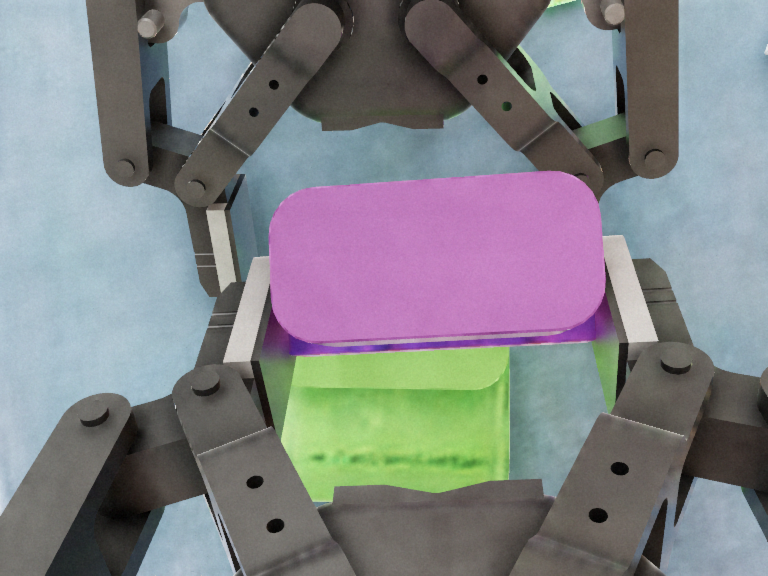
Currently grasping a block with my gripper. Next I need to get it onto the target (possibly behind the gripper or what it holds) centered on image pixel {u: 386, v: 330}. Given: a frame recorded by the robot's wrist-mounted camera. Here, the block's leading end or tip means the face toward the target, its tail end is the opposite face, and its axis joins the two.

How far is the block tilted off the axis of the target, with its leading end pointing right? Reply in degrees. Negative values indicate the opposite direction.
1
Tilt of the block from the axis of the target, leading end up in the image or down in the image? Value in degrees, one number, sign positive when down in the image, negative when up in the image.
0
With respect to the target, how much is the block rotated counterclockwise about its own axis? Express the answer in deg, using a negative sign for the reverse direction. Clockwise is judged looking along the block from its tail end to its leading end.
4
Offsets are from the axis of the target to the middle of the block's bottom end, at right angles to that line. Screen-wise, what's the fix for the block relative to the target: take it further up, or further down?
Take it further down on the screen.
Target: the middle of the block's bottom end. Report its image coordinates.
(439, 280)
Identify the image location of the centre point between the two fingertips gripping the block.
(438, 284)
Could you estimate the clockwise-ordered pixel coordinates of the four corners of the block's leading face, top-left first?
(298, 220), (577, 202), (586, 342), (303, 357)
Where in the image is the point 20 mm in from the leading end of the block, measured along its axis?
(436, 271)
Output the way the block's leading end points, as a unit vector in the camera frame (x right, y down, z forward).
[0.09, 0.09, 0.99]
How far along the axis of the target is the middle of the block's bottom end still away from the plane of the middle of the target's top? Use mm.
Unclear from nearly end-on: probably 9 to 32 mm. A look from the side would settle it.
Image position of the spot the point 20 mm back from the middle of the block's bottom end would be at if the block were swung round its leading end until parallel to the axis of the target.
(437, 270)
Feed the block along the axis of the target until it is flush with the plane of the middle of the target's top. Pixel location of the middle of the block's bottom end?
(441, 287)
